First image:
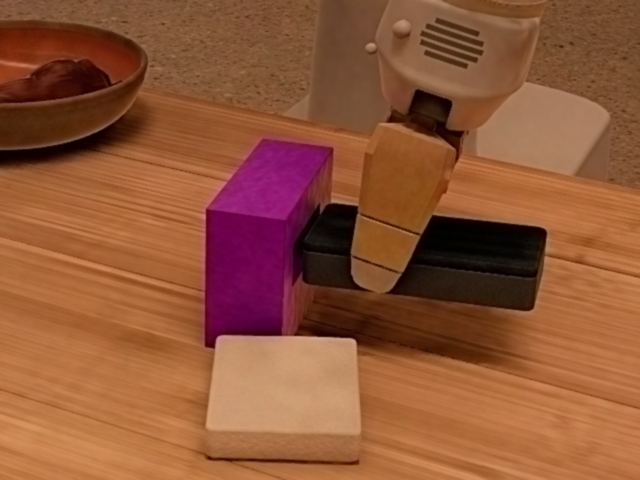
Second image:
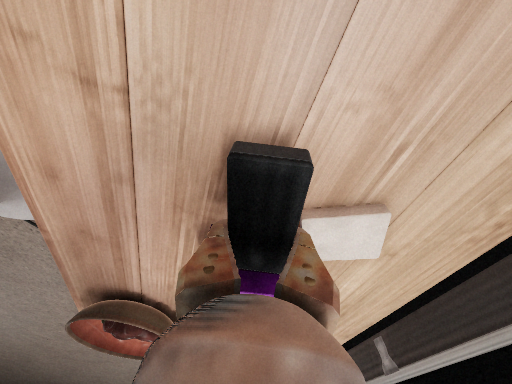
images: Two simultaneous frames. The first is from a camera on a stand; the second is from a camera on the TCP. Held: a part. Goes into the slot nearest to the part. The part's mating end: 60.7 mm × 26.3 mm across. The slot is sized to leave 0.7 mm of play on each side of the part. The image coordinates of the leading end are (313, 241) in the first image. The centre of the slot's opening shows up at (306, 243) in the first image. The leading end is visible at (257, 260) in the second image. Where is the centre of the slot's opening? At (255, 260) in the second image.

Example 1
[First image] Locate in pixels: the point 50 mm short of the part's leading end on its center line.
(398, 252)
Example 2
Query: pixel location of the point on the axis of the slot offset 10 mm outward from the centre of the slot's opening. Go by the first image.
(323, 246)
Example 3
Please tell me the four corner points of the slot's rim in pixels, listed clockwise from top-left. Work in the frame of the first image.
(320, 201), (318, 243), (292, 288), (293, 244)
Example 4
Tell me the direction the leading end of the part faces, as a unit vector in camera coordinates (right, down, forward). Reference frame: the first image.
[-0.97, -0.12, 0.20]
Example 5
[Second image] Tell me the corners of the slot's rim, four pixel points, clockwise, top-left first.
(230, 247), (282, 253), (283, 275), (225, 268)
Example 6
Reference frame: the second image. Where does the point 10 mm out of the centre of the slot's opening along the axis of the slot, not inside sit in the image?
(256, 255)
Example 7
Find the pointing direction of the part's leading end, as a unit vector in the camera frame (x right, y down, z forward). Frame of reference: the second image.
[-0.08, 0.80, 0.60]
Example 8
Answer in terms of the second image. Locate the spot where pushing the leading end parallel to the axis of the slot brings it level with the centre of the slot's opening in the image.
(257, 263)
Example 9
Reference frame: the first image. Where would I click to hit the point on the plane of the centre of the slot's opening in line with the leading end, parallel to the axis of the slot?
(305, 240)
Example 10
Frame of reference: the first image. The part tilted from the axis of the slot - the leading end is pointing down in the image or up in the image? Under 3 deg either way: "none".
none
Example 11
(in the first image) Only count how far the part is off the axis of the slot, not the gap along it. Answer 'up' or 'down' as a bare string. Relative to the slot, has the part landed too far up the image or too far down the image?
up
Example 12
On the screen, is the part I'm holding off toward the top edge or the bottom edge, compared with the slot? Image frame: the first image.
top
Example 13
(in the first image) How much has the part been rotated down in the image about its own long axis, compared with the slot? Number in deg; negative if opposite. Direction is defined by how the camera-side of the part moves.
-1
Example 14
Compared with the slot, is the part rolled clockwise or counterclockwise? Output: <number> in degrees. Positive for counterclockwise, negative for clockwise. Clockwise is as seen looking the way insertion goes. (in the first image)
-1
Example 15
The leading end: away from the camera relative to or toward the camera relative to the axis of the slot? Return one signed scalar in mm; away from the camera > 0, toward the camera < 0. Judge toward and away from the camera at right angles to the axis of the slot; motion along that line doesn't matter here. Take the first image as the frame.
-3.5
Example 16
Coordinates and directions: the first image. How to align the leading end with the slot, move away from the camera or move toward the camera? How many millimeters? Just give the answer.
Away, 3.5 mm
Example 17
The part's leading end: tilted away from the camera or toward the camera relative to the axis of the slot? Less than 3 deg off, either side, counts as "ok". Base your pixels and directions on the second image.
ok
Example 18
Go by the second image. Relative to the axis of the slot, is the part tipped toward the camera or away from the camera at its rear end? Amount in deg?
Toward, 1 deg
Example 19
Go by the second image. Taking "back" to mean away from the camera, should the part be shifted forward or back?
back
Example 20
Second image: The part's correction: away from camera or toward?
Away from the camera.
